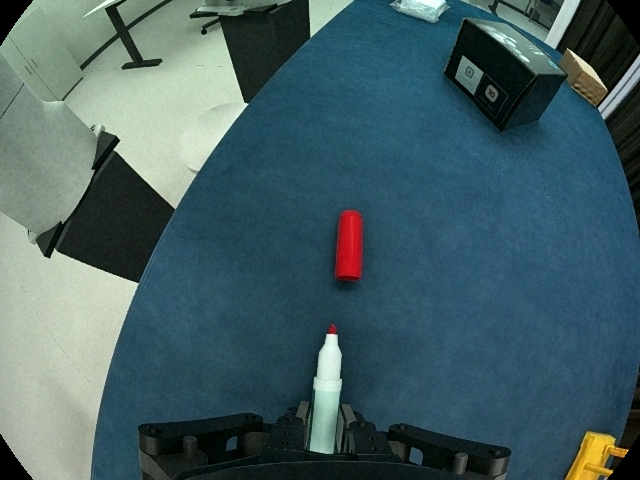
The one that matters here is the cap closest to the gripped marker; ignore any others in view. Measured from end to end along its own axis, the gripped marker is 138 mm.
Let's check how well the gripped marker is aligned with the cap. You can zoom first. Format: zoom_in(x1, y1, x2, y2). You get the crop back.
zoom_in(270, 260, 400, 390)
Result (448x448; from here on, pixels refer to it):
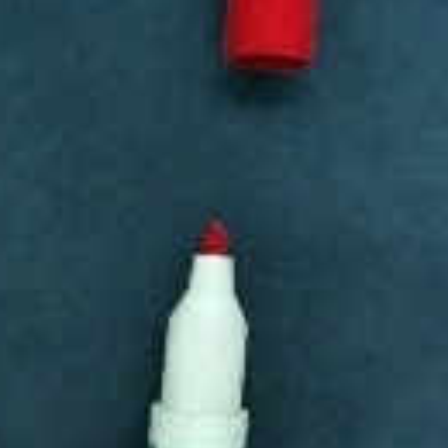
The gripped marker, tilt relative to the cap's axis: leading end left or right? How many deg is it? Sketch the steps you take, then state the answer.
Leading end at (216, 220)
30 mm back along its center line: (202, 384)
If it were straight, that would be at (203, 383)
The difference has a component of 0.7 px left
At about 5.67 px/mm, that's 0.7 / 5.67 = 0.1 mm
Its tail end leans asin(0.1 / 30) = 0° that way
Answer: 0°
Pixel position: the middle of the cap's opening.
(268, 62)
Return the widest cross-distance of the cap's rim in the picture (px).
76 px
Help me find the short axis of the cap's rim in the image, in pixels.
15 px
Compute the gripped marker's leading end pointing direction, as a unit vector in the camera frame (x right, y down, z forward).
[0.09, -0.93, 0.37]
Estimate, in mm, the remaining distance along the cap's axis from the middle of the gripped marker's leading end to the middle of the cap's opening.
30.2 mm
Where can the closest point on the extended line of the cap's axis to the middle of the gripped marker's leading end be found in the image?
(258, 223)
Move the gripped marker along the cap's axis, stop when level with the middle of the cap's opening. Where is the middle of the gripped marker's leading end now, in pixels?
(228, 57)
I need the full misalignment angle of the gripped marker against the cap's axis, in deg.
2°
